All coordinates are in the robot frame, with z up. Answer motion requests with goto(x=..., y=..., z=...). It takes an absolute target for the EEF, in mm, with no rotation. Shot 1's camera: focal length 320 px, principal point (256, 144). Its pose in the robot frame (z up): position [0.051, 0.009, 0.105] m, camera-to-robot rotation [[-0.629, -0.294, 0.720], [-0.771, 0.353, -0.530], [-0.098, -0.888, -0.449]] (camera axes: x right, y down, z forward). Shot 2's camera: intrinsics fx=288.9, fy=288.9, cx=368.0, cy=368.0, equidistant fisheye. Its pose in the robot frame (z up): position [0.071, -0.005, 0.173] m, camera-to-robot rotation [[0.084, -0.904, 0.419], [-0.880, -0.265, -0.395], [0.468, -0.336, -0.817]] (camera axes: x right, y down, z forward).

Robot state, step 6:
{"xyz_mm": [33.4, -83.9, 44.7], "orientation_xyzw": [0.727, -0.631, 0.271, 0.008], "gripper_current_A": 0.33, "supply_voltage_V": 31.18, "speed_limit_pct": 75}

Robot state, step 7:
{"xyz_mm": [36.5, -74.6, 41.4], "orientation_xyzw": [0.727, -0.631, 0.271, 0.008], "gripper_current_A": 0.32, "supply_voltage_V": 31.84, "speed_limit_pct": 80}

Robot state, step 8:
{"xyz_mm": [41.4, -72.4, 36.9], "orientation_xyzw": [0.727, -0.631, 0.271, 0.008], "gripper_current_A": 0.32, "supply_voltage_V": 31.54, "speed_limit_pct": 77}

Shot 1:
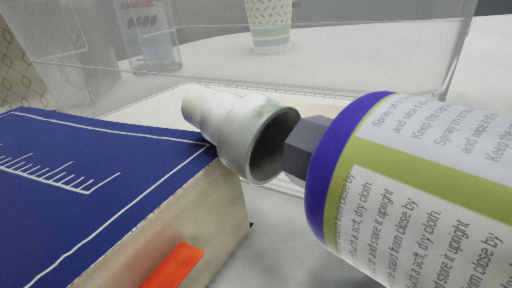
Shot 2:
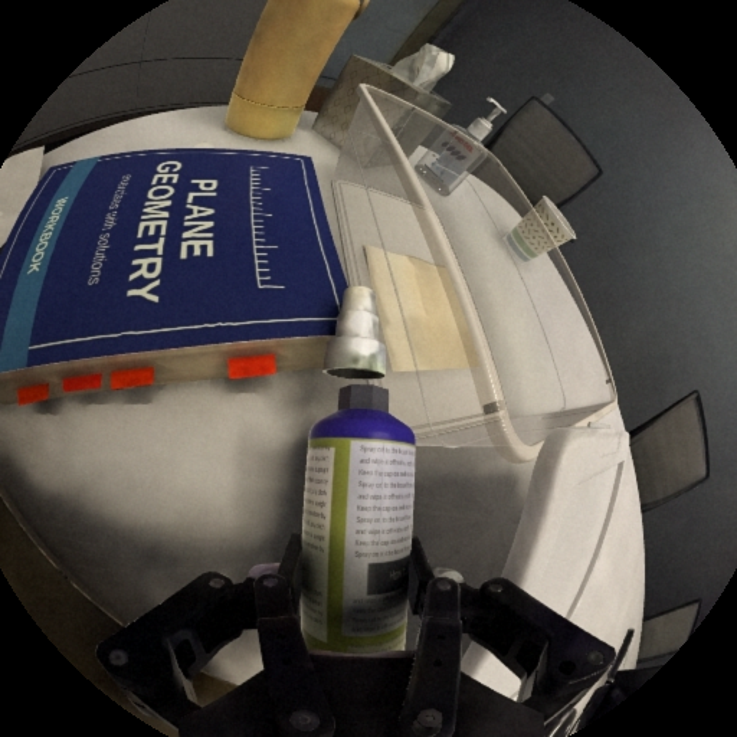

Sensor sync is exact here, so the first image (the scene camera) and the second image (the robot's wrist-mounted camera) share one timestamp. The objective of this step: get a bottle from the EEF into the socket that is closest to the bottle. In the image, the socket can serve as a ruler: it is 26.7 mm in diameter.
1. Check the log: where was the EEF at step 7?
[36.5, -74.6, 41.4]
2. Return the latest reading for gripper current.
0.32 A
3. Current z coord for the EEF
36.9
